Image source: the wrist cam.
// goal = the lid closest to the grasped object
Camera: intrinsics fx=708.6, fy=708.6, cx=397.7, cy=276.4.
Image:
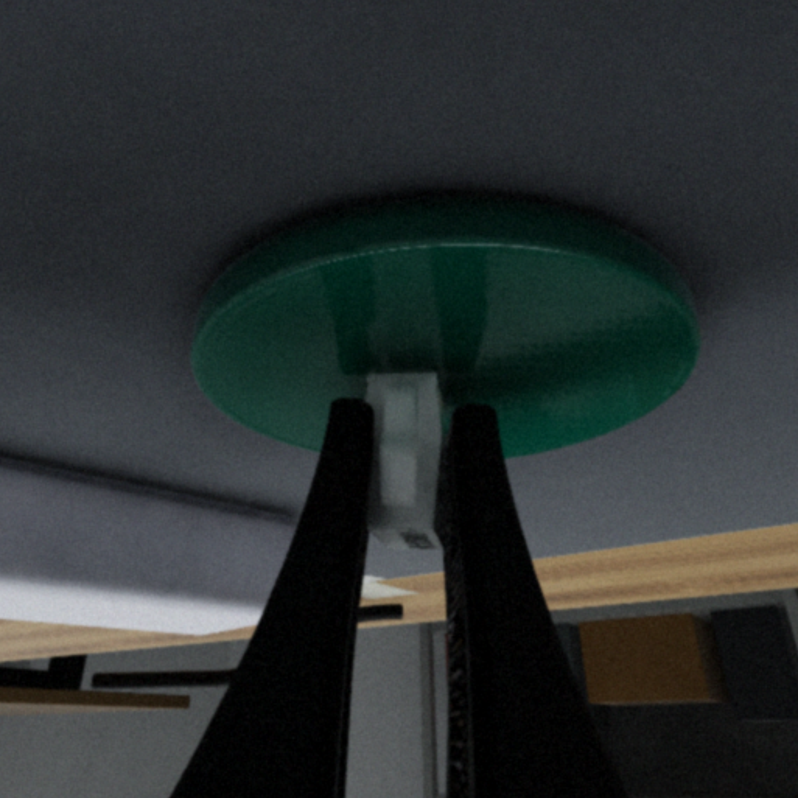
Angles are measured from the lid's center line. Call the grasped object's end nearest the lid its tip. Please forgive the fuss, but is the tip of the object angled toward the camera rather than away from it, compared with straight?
Yes
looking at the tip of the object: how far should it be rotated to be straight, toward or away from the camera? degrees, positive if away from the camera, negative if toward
+4.6°
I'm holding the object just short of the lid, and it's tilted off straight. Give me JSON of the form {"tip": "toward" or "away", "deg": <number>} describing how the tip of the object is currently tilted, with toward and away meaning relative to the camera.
{"tip": "toward", "deg": 4.6}
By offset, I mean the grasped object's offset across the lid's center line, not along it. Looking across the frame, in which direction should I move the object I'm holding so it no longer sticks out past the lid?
To the right.
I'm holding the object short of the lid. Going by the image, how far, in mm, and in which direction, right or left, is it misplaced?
5.8 mm, left
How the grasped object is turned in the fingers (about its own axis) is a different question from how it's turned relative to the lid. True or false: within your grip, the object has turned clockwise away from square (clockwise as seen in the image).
False
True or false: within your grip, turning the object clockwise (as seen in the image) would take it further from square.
False
